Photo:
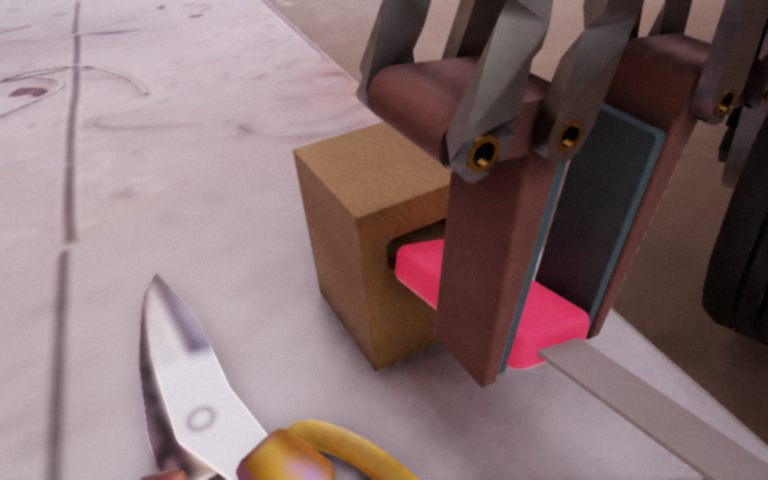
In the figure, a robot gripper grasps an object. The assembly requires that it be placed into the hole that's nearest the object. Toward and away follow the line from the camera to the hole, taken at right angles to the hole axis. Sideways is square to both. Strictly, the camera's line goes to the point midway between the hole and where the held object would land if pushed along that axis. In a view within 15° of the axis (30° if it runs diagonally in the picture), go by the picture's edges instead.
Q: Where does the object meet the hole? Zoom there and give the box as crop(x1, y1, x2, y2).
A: crop(260, 20, 720, 480)
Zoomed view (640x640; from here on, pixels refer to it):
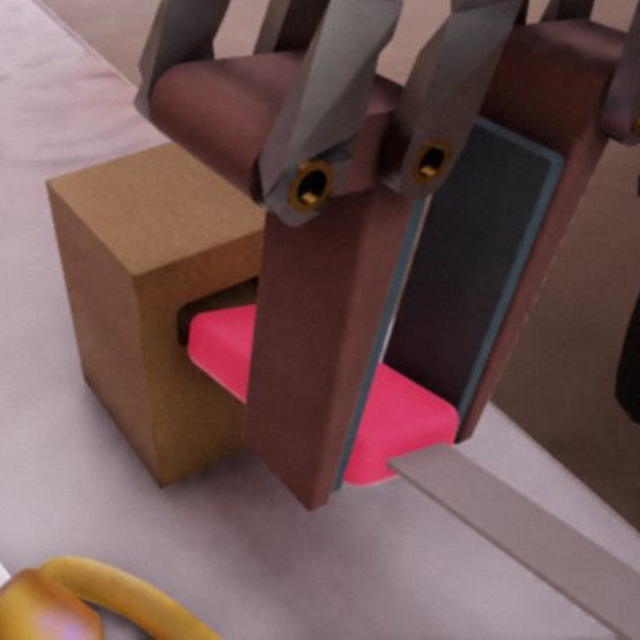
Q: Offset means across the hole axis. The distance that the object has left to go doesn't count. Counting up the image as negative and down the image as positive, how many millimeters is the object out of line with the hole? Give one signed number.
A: +3.0 mm
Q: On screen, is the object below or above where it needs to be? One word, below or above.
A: below
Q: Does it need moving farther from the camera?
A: No.
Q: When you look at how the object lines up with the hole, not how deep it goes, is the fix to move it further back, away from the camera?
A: No
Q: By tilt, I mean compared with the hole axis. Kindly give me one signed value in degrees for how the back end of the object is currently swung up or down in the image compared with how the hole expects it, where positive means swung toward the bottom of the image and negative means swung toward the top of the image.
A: -7°
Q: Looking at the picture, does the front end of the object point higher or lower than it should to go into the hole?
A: lower
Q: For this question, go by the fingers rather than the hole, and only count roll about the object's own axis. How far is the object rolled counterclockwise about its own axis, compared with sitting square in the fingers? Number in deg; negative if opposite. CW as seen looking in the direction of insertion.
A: -6
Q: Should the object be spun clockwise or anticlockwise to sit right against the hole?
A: anticlockwise
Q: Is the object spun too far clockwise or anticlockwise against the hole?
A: clockwise
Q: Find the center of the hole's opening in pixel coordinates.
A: (230, 308)
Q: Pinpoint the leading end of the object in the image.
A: (229, 325)
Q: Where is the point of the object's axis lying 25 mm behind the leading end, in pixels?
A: (297, 372)
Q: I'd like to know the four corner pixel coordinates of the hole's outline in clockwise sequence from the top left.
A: (175, 307), (282, 266), (281, 308), (179, 350)
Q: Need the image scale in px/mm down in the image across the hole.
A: 4.3
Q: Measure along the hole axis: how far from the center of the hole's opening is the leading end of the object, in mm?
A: 1.4 mm
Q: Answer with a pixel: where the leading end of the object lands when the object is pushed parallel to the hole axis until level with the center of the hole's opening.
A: (226, 322)
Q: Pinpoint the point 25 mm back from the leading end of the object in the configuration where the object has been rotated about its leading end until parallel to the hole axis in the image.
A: (292, 387)
